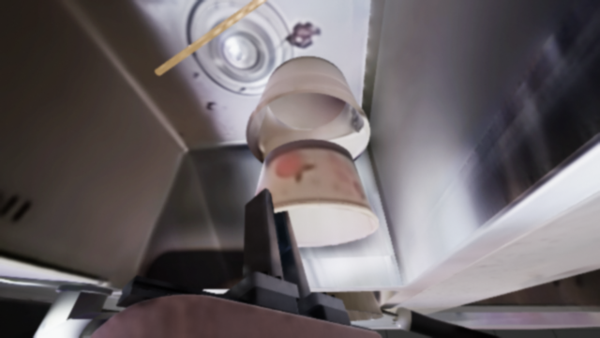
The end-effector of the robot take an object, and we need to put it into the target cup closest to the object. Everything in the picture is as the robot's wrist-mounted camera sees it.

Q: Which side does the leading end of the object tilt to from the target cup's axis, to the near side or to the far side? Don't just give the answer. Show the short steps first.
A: If it were straight, the object would be seen about 53° from end-on
It's seen about 58° from end-on
Its tail end leans 58 - 53 = 5° to the far side, so its leading end points to the near side
=> near side
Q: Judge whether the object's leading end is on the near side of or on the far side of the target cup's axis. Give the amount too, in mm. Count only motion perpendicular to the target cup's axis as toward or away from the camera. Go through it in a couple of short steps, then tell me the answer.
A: Leading end at [308, 167], target cup at [307, 142]
Gap along the axis ≈ 27.8 mm
Pushed straight in, it lands at [307, 147]
Its miss has a component of 5.0 px to the far side
Scale that way ≈ 0.63 px/mm
Offset = 5.0 / 0.63 = 7.9 mm
=> far side, 7.9 mm
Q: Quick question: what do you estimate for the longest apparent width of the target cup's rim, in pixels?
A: 117 px
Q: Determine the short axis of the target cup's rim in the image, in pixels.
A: 82 px
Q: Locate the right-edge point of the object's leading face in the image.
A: [353, 165]
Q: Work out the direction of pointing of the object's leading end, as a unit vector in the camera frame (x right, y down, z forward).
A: [-0.02, -0.85, 0.53]
